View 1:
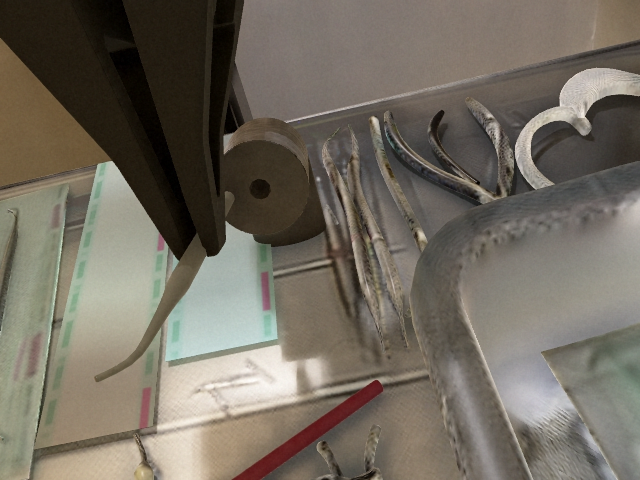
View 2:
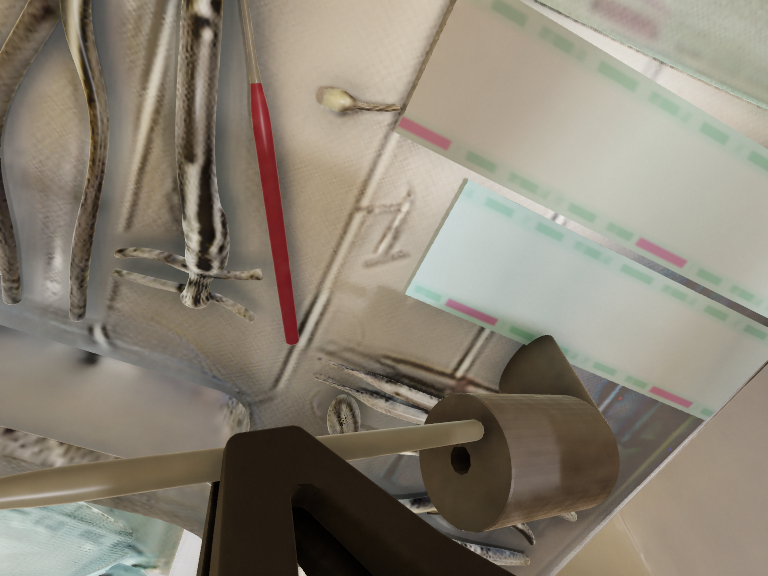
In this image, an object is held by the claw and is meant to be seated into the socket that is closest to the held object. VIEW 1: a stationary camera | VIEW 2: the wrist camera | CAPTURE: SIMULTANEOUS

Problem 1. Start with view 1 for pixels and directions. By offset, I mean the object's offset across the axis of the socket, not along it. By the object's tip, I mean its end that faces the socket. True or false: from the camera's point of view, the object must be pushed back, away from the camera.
False

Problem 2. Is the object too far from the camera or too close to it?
Too far from the camera, by 6.4 mm.

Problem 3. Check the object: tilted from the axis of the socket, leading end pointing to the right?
yes

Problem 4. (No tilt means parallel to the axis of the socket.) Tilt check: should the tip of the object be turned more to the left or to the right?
left

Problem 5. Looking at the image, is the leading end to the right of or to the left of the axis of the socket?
left

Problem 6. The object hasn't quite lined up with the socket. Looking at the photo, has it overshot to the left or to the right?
It has overshot to the left.

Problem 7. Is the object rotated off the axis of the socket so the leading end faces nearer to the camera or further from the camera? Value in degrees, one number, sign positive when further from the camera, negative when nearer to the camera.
4

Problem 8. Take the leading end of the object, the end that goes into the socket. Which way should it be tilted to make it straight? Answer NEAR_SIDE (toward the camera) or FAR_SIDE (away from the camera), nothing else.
NEAR_SIDE
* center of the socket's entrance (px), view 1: [260, 189]
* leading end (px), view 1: [227, 197]
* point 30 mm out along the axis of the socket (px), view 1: [254, 214]
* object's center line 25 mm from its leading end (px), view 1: [218, 214]
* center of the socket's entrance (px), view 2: [460, 459]
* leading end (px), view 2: [477, 429]
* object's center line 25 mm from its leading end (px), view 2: [406, 439]
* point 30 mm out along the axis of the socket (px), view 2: [370, 468]
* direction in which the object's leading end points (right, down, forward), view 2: [0.79, 0.10, 0.61]
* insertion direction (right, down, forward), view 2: [0.81, 0.14, 0.56]
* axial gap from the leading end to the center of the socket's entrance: 0.19 cm
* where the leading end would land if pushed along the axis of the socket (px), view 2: [482, 429]
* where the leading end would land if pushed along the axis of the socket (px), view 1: [228, 196]

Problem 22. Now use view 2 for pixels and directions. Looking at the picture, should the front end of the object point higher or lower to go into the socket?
lower

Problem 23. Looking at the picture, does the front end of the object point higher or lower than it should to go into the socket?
higher

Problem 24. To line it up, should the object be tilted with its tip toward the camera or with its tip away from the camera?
Tilt it 2° with its tip toward the camera.

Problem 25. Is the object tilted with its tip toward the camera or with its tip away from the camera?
It's tilted 2° with its tip away from the camera.
